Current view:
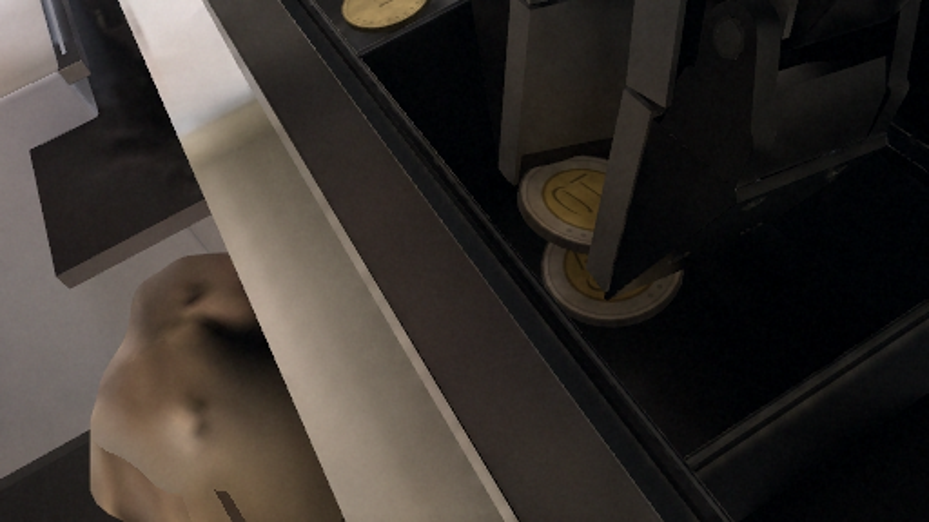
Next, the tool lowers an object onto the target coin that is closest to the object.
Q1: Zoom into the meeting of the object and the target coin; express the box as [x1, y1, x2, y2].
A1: [440, 90, 780, 430]
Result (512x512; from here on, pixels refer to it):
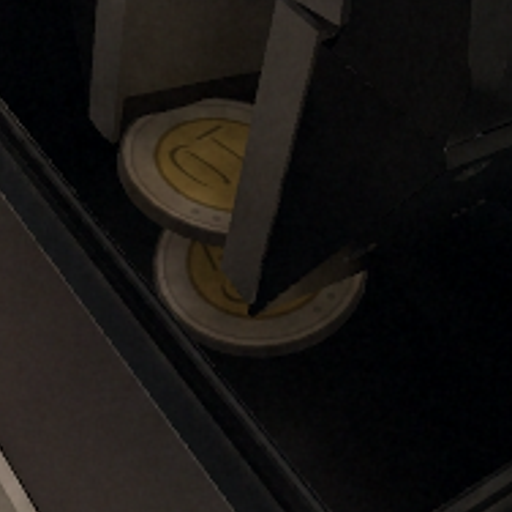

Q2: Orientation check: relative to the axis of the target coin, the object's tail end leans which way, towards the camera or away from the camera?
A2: Away

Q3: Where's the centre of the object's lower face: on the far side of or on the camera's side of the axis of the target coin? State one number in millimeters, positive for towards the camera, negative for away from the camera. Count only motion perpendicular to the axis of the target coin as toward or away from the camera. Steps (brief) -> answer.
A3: Lower end at (224,174), target coin at (258,258)
Gap along the axis ≈ 9.5 mm
Pushed straight on, it lands at (228,221)
Its miss has a component of 38.8 px away from the camera
Scale that way ≈ 6.23 px/mm
Offset = 38.8 / 6.23 = 6.2 mm
Final answer: -6.2

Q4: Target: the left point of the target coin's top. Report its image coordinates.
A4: (152,266)

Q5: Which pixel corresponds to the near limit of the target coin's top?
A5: (266,349)

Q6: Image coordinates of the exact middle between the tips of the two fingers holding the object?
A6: (254,167)

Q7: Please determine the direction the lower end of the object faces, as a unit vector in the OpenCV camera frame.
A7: [-0.08, 0.71, 0.70]

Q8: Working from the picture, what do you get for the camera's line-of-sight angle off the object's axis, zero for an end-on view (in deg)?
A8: 52 degrees

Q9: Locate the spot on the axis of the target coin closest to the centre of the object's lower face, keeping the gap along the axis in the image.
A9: (255,211)
